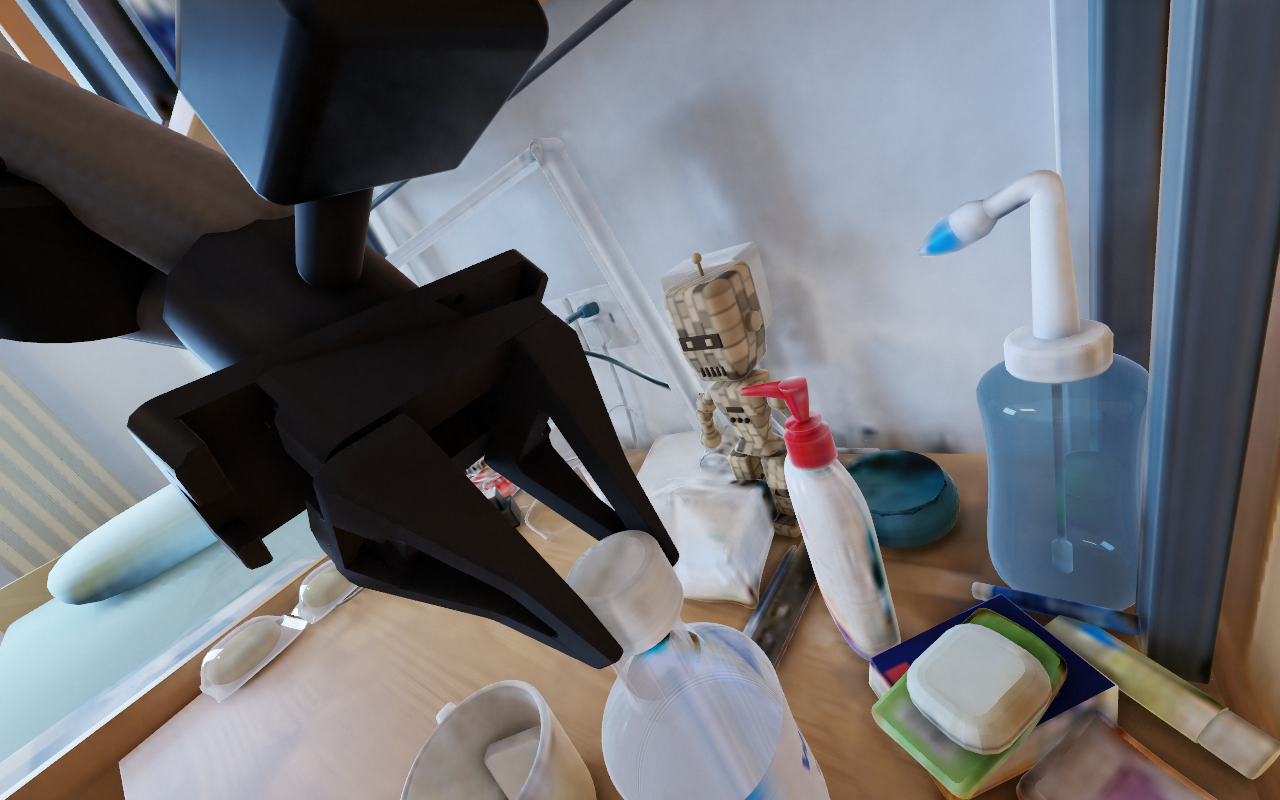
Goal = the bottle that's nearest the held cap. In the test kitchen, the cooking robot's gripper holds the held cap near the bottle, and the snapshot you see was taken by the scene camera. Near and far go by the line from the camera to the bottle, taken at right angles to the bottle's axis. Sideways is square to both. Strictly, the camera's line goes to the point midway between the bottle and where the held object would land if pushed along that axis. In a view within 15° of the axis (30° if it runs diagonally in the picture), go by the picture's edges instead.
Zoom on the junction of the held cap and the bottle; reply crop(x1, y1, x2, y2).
crop(570, 550, 760, 740)
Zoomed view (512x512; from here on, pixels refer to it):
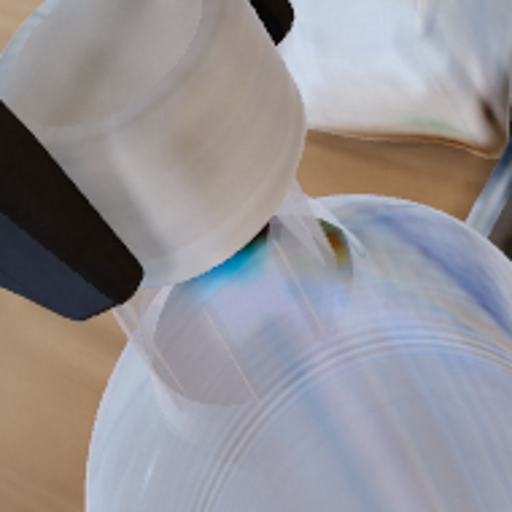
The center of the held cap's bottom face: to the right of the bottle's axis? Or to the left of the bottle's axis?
right
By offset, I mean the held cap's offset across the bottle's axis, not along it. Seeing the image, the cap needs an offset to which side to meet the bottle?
The left
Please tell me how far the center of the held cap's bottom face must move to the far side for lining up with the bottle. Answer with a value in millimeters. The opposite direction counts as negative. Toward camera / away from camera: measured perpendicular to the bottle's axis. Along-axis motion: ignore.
-1.0
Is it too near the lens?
No
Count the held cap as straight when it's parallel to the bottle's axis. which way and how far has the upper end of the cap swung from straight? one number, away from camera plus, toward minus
+4°
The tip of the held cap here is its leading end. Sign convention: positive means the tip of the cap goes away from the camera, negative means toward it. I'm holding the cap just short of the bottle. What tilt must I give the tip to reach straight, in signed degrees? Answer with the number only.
4
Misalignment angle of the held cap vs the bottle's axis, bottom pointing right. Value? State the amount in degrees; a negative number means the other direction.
+1
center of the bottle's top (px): (185, 214)
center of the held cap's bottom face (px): (186, 173)
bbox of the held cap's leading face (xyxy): [71, 72, 304, 292]
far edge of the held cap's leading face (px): (145, 102)
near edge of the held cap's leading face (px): (235, 258)
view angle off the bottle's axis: 44 deg
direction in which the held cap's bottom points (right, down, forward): [0.42, 0.85, 0.32]
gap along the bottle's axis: 3.6 mm
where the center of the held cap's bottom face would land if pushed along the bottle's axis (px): (198, 195)
